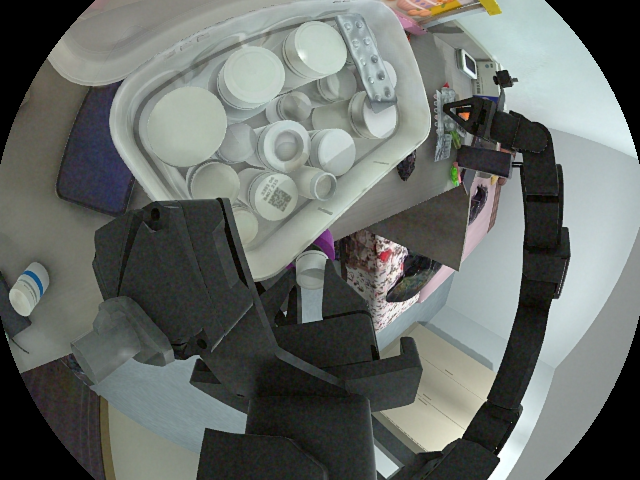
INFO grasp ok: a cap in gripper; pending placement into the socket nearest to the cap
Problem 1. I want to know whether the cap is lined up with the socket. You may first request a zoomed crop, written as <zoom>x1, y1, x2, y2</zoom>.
<zoom>250, 210, 350, 310</zoom>
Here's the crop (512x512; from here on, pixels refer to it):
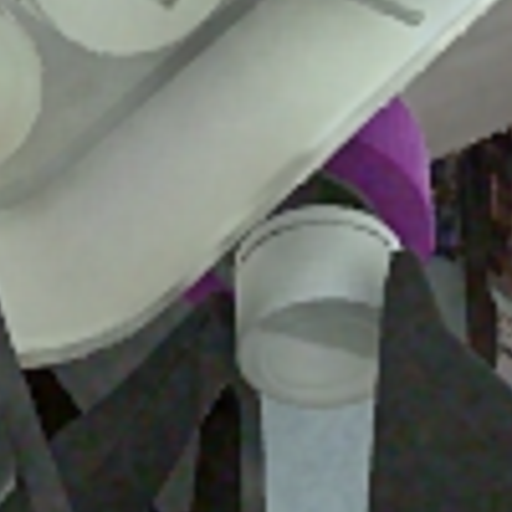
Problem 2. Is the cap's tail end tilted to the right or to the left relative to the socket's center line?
Right
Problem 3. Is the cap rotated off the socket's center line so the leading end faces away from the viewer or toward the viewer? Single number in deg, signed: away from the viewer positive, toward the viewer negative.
-5
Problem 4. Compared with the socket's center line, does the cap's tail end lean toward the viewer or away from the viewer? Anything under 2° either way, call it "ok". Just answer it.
Away
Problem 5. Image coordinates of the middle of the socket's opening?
[291, 240]
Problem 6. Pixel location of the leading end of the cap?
[319, 268]
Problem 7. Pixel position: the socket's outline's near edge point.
[294, 171]
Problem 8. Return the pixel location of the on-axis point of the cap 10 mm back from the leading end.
[323, 316]
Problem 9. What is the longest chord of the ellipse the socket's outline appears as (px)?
171
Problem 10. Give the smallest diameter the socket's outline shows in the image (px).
132
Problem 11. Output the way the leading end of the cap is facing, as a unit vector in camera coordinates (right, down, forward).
[-0.07, -0.65, 0.76]
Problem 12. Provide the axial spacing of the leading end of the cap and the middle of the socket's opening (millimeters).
6.5
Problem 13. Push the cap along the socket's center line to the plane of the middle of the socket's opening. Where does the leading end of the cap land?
[320, 241]
